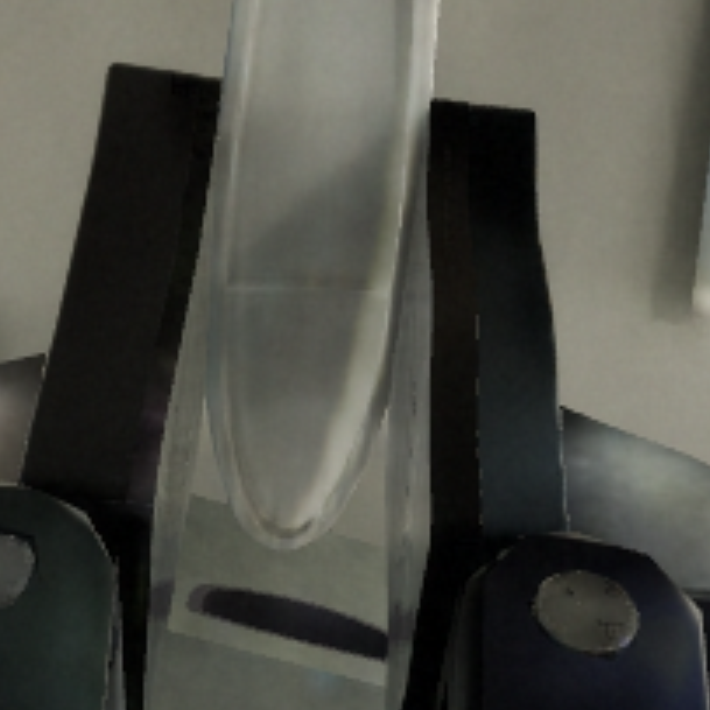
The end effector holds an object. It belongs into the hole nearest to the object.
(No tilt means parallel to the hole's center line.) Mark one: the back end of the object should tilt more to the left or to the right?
right

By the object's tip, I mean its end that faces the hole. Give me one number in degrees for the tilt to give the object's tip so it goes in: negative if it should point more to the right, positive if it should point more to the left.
+13°

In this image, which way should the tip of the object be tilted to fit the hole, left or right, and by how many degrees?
Left, 13 degrees

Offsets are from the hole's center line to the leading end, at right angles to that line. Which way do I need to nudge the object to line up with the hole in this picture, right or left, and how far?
Right, 3 mm

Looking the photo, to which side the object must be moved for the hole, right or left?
Right

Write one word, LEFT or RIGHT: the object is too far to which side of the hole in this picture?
LEFT

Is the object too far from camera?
No

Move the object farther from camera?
Yes

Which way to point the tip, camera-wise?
Toward the camera.

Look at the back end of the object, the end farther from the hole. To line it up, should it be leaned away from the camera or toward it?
Away
